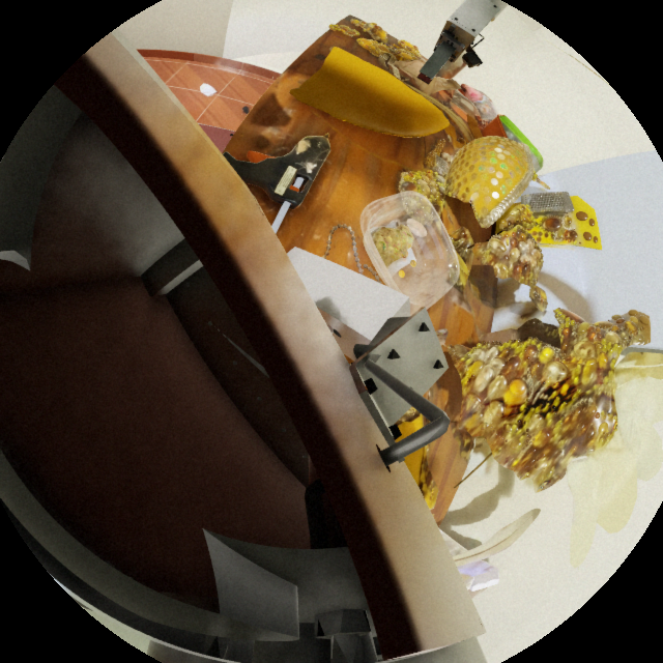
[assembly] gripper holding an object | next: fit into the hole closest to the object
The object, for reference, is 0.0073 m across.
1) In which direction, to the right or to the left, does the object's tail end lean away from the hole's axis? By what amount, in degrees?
left, 8 degrees
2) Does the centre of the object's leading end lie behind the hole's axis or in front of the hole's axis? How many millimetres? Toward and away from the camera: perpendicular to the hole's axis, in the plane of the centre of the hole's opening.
Unclear from this view: somewhere between 7.0 mm in front and 6.0 mm behind. I'd look again from closer, or from another side.
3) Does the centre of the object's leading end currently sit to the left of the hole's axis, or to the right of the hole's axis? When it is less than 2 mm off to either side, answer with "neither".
left
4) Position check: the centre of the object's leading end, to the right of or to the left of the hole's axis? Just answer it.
left
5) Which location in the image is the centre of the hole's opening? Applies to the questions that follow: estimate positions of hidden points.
[336, 332]
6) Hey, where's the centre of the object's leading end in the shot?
[330, 328]
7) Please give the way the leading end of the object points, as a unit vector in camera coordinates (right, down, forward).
[0.71, -0.53, 0.46]
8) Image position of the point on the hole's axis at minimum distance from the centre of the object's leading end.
[335, 334]
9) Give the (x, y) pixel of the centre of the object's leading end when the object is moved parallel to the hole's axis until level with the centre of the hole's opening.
[331, 327]
